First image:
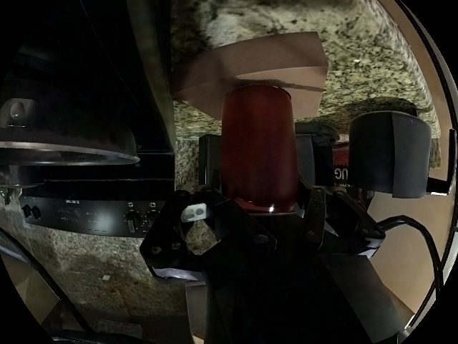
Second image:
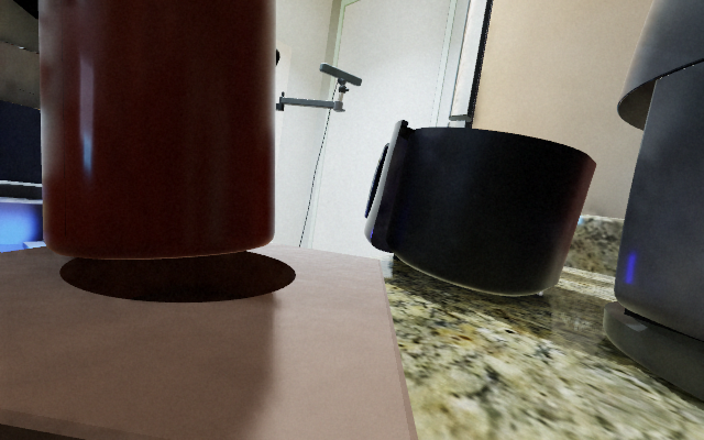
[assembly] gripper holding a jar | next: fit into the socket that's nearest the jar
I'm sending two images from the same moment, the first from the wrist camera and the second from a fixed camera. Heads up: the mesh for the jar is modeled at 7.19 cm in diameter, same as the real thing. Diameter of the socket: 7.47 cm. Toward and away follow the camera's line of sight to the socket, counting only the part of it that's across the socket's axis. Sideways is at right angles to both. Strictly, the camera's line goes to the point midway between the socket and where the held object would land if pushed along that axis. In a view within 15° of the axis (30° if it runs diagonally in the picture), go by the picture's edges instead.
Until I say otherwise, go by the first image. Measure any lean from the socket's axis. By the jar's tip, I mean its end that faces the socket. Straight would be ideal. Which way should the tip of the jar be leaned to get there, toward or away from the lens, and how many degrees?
Toward the lens, 7.9°

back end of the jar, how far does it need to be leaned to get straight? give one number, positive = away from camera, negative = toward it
+7.9°

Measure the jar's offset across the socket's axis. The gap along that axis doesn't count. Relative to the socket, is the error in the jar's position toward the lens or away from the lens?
Toward the lens

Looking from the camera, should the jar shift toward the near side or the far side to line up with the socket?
Far side
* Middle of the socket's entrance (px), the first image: (257, 100)
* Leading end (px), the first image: (256, 102)
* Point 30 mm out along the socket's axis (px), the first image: (258, 126)
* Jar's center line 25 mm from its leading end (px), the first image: (257, 124)
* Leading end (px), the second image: (177, 246)
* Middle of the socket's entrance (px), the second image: (196, 265)
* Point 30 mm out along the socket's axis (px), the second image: (204, 187)
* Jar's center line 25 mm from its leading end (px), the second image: (177, 180)
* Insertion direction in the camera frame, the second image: [-0.15, 0.99, 0.07]
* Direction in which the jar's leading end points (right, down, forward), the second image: [-0.01, 1.00, 0.03]
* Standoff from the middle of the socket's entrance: 6.1 mm
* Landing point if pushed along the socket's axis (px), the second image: (176, 261)
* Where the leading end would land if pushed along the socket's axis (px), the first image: (256, 97)
